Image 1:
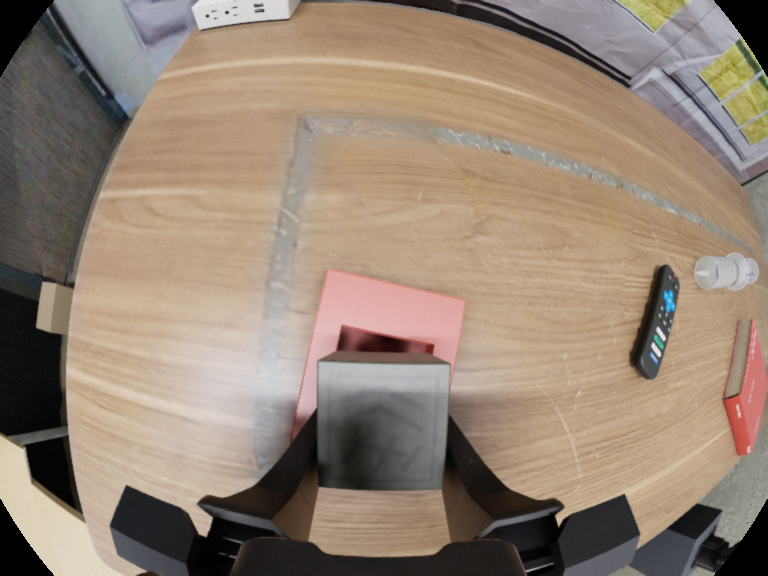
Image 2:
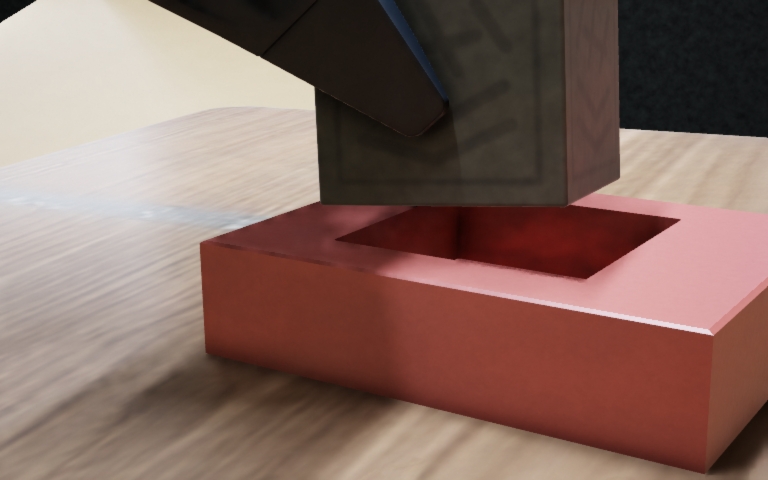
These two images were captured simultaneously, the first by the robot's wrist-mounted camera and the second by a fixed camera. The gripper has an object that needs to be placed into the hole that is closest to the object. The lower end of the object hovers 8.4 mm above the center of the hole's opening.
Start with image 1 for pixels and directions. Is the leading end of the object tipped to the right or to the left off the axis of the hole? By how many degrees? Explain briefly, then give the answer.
Leading end at (381, 401)
50 mm back along its center line: (382, 430)
If it were straight, that would be at (394, 421)
The difference has a component of 12.4 px to the left
At about 2.51 px/mm, that's 12.4 / 2.51 = 4.9 mm
Its tail end leans asin(4.9 / 50) = 6° that way, so its leading end points to the right
Answer: 6 deg right
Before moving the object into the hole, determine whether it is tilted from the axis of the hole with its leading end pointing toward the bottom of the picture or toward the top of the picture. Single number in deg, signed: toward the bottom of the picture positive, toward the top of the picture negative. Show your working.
Leading end at (381, 401)
50 mm back along its center line: (382, 430)
If it were straight, that would be at (394, 421)
The difference has a component of 8.5 px toward the bottom of the picture
At about 2.37 px/mm, that's 8.5 / 2.37 = 3.6 mm
Its tail end leans asin(3.6 / 50) = 4° that way, so its leading end points toward the top of the picture
Answer: -4
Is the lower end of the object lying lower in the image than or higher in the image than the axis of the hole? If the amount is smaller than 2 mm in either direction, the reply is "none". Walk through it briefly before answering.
Leading end at (381, 401), hole at (378, 385)
Gap along the axis ≈ 8.4 mm
Pushed straight in, it lands at (379, 398)
Its miss has a component of 13.8 px toward the bottom of the picture
Scale that way ≈ 1.67 px/mm
Offset = 13.8 / 1.67 = 8.3 mm
Answer: lower
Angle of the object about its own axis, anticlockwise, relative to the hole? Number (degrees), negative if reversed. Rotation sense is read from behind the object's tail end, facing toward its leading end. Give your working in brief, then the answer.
Across its leading end, its midline runs from (334, 399) to (427, 401)
Matched to the hole, that would run from (335, 391) to (426, 409)
So it's rolled about 10° anticlockwise
Answer: 10
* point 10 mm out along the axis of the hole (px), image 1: (380, 387)
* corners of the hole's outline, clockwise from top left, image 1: (341, 324), (434, 344), (414, 440), (320, 424)
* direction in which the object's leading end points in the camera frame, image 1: [-0.02, 0.14, 0.99]
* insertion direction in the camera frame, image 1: [-0.12, 0.21, 0.97]
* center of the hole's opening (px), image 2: (511, 229)
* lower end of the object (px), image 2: (476, 192)
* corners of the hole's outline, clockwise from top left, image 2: (332, 239), (458, 190), (682, 219), (583, 281)
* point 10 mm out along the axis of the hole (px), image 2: (512, 187)
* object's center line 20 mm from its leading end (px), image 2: (474, 104)
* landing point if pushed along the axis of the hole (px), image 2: (476, 227)
